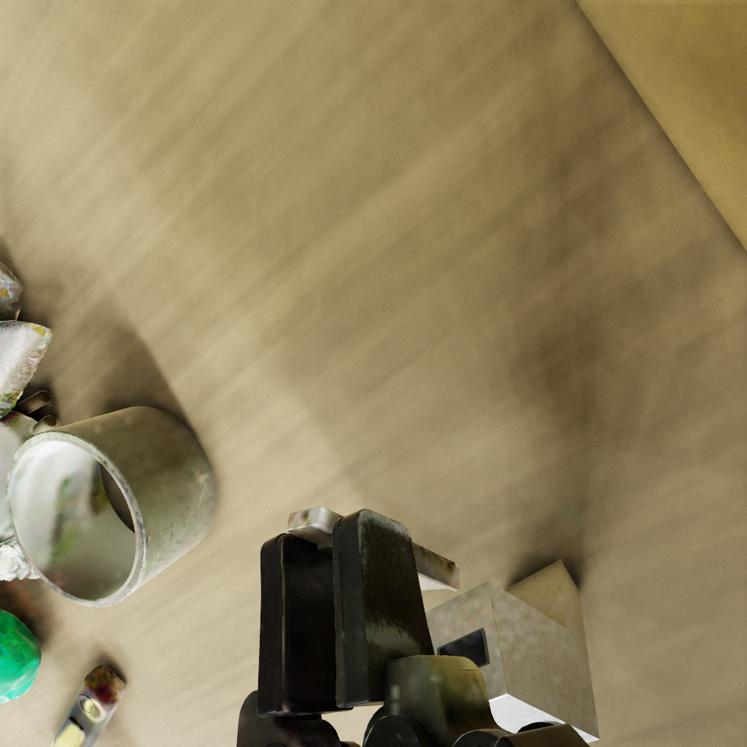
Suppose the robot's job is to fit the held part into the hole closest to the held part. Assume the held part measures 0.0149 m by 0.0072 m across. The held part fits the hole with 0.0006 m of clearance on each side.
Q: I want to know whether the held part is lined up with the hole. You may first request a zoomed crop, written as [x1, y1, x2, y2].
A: [270, 480, 530, 740]
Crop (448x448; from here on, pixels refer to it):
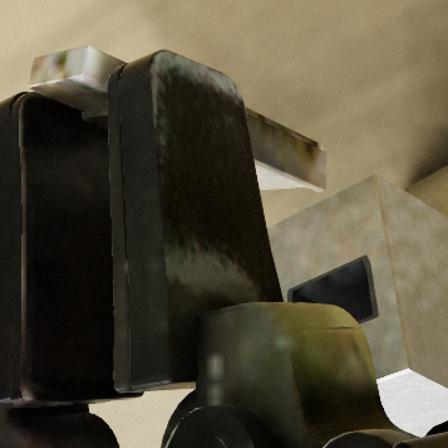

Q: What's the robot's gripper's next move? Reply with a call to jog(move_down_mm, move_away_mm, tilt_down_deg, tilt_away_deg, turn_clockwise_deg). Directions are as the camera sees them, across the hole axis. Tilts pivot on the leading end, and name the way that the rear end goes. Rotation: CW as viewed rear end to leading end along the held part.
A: jog(14.9, -7.7, -5, 10, -16)

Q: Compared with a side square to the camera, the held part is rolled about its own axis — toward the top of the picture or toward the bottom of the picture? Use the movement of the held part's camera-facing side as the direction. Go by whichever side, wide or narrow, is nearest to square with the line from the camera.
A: up

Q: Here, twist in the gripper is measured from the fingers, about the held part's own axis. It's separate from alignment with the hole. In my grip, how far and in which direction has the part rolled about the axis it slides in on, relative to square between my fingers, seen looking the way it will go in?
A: 14.6° clockwise
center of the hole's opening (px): (330, 302)
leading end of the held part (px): (290, 171)
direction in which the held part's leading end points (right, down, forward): [0.67, 0.50, 0.55]

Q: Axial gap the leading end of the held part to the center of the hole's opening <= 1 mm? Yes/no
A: no
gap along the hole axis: 11.0 mm
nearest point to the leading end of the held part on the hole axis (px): (283, 278)
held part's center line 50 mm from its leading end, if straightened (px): (59, 35)
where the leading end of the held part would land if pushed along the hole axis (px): (333, 196)
